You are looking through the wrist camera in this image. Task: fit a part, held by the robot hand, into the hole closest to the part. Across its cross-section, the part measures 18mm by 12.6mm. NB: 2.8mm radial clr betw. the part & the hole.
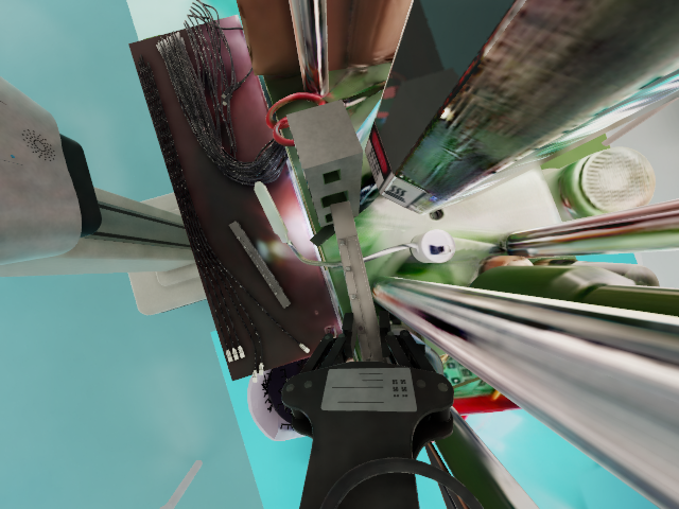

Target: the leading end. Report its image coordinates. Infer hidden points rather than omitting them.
(339, 205)
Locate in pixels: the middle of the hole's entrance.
(334, 199)
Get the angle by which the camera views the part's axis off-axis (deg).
66.5°
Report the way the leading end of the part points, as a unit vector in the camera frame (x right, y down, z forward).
[-0.20, -0.96, 0.21]
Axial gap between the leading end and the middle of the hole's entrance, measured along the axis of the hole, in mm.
7.1 mm
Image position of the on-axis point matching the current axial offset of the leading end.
(337, 205)
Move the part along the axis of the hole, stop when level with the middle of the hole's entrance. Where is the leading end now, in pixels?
(337, 198)
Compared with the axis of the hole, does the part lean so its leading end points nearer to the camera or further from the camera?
Nearer
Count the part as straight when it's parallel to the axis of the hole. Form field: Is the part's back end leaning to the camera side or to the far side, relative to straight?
The back end leans 4.3° to the far side.
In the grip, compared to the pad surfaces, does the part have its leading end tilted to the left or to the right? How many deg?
Left, 7.7°
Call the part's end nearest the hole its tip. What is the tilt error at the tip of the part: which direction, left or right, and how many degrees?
Right, 6.1°
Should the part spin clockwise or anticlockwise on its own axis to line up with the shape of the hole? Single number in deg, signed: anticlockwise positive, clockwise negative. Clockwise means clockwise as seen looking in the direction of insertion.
0.8
